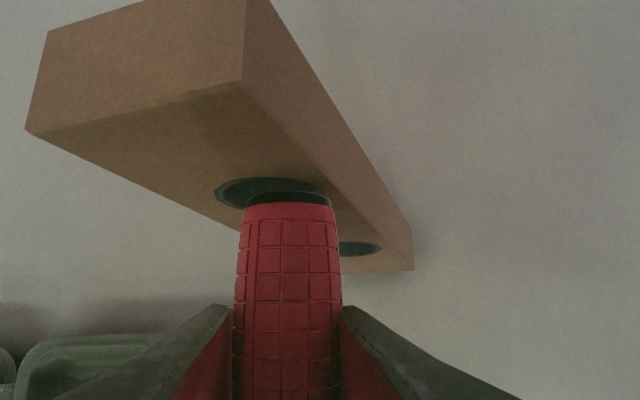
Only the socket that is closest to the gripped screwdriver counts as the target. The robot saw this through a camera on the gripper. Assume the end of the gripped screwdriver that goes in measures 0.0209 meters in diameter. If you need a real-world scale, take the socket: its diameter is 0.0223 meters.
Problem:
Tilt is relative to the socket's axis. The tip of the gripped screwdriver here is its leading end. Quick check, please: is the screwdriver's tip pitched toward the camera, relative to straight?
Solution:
Yes

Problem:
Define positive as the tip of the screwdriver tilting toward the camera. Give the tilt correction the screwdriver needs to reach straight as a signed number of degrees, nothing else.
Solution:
-7.1

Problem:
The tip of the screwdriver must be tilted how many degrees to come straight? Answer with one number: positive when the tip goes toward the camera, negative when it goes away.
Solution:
-7.1°

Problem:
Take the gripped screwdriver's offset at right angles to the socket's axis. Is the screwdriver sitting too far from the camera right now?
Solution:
No

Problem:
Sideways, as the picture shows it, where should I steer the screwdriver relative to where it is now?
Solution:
Further left

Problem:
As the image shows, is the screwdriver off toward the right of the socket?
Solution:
Yes

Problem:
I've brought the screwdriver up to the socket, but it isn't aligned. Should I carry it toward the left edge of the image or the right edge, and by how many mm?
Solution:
The left edge, 4.1 mm
